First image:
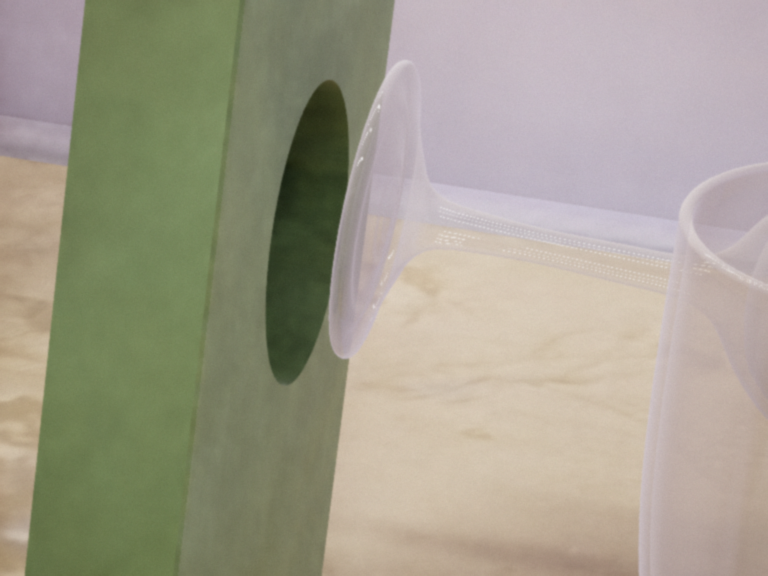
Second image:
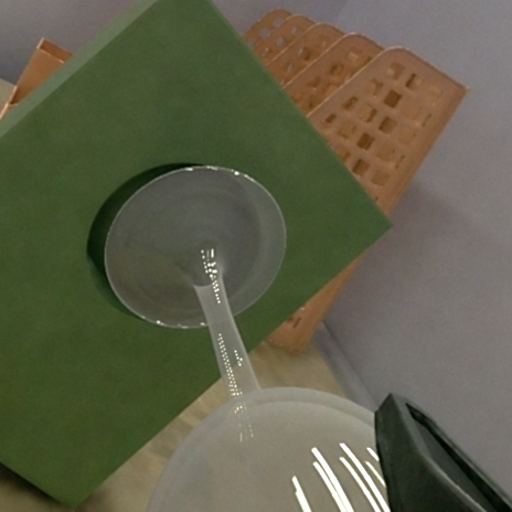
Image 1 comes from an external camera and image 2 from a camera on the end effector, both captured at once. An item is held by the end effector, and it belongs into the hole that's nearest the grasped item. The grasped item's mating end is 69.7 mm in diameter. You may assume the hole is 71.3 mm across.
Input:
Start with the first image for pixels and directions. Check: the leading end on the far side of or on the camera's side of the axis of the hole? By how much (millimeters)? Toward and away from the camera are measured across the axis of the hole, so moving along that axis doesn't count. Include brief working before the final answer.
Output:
The first image: leading end at (370, 208), hole at (309, 233)
The second image: leading end at (197, 248), hole at (176, 245)
Let g be the gap along the axis, d the offset away from the first image's camera, and s the offset downward in the first image
s ≈ -7.7 mm
In the first image it looks 12.8 mm out along the axis: 0.97 g + 0.22 d = 12.8
In the second image it looks 3.9 mm out along the axis: 0.52 g + 0.83 d + 0.22 s = 3.9
Solving: g = 13.6 mm, d = -1.8 mm
Answer: Camera's side, 1.8 mm
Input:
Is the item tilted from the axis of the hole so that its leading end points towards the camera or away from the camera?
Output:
Towards
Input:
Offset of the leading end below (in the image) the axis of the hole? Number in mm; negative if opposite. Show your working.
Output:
Leading end at (370, 208), hole at (309, 233)
Gap along the axis ≈ 13.6 mm
Pushed straight in, it lands at (312, 200)
Its miss has a component of 33.4 px up in the image
Scale that way ≈ 4.34 px/mm
Offset = 33.4 / 4.34 = 7.7 mm
Answer: -7.7
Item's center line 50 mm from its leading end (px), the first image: (583, 255)
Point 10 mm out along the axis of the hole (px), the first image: (351, 239)
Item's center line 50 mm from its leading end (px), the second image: (226, 339)
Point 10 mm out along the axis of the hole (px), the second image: (181, 258)
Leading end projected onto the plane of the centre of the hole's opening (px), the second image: (189, 231)
